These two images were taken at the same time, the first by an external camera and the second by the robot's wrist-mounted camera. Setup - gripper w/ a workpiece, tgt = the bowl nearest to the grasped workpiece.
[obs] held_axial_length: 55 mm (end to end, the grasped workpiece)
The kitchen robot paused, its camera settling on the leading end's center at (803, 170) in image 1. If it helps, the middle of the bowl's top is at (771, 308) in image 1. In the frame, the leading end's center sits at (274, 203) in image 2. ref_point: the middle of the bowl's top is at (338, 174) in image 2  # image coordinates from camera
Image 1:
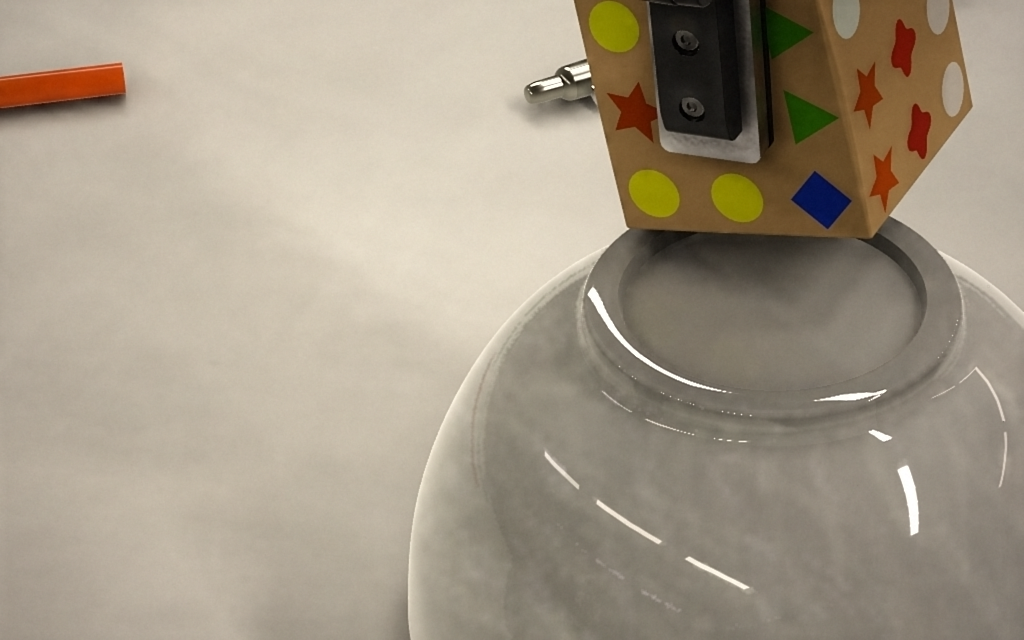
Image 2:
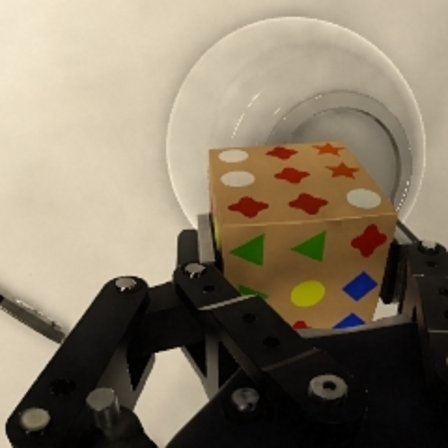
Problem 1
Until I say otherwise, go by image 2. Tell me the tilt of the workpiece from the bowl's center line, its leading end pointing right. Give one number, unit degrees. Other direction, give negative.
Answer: +1
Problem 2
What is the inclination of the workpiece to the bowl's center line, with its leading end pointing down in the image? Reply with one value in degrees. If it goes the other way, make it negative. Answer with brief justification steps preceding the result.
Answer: Leading end at (274, 203)
50 mm back along its center line: (302, 283)
If it were straight, that would be at (309, 249)
The difference has a component of 36.7 px down in the image
At about 2.91 px/mm, that's 36.7 / 2.91 = 12.6 mm
Its back end leans asin(12.6 / 50) = 15° that way, so its leading end points up in the image
=> -15
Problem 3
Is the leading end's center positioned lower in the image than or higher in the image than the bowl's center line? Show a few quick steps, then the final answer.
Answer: Leading end at (274, 203), bowl at (338, 174)
Gap along the axis ≈ 10.4 mm
Pushed straight on, it lands at (269, 197)
Its miss has a component of 20.8 px down in the image
Scale that way ≈ 2.23 px/mm
Offset = 20.8 / 2.23 = 9.3 mm
=> Lower
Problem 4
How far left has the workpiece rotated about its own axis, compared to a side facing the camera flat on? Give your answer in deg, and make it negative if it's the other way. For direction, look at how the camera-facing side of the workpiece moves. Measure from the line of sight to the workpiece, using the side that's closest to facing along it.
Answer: -19
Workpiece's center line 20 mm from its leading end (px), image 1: (782, 82)
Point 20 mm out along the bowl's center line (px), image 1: (773, 224)
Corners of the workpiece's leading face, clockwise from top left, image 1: (738, 104), (976, 107), (873, 242), (627, 234)
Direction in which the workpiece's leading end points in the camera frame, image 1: [0.24, 0.85, 0.47]
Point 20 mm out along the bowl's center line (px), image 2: (356, 185)
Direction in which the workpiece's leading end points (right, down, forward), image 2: [0.00, -0.38, 0.93]
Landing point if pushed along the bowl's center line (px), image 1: (802, 213)
